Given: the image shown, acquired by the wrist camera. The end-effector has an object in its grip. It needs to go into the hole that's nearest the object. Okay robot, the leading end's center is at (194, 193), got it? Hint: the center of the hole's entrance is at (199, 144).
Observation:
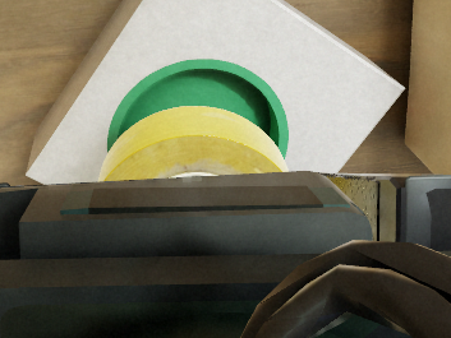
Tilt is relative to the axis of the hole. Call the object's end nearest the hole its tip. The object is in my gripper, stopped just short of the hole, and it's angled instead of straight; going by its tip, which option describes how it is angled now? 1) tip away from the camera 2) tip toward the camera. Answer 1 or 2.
1

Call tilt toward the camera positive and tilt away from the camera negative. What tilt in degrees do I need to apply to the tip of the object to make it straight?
+3°

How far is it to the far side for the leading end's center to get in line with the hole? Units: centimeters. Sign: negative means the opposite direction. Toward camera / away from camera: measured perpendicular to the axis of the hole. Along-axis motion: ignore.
0.4

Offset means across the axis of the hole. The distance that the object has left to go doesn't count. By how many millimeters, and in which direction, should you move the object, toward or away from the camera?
4 mm away from the camera

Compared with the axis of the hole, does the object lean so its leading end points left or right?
Right

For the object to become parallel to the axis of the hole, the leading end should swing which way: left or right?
Left

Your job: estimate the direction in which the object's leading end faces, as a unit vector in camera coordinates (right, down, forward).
[-0.01, -0.31, 0.95]

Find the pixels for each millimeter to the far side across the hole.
2.6

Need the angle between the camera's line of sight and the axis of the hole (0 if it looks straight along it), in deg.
28°

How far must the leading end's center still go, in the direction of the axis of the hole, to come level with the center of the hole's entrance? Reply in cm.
3.5 cm

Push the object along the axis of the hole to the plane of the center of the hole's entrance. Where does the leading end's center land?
(180, 138)
